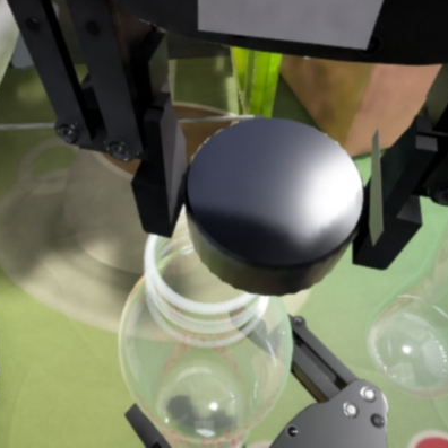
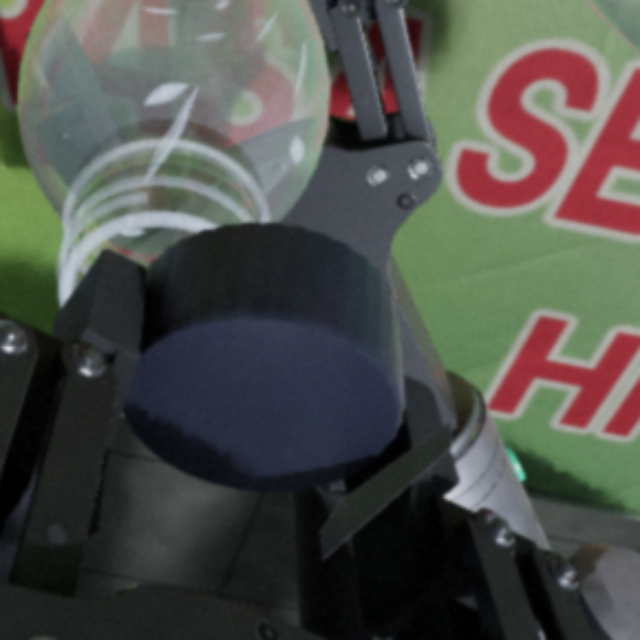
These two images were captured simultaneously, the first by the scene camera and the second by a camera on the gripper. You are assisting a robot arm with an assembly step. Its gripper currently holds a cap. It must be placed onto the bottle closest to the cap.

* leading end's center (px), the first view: (265, 219)
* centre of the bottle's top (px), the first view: (207, 249)
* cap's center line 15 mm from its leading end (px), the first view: (271, 189)
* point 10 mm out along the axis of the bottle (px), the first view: (208, 228)
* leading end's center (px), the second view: (262, 320)
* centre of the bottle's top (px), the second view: (160, 302)
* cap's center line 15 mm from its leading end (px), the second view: (257, 397)
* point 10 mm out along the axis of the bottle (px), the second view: (157, 344)
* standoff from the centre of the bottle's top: 5 mm
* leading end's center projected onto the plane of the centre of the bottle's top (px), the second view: (260, 299)
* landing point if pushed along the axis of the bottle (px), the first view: (262, 230)
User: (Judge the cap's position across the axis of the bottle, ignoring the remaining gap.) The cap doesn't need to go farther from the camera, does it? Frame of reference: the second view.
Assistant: Yes, it does.
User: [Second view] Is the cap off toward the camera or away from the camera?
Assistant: toward the camera
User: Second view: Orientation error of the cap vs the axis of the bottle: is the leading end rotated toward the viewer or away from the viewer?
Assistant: toward
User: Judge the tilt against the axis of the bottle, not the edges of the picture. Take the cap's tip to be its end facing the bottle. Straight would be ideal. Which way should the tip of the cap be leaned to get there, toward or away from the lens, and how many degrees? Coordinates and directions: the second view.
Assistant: Away from the lens, 6°
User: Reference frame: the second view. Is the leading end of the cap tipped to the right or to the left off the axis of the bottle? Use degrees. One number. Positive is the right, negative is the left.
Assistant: 4
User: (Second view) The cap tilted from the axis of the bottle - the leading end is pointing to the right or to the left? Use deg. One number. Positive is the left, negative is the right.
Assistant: -4
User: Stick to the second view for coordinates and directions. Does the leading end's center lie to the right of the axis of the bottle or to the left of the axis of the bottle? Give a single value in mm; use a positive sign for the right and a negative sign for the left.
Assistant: 16
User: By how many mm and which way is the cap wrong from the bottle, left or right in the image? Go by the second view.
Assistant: 16 mm right
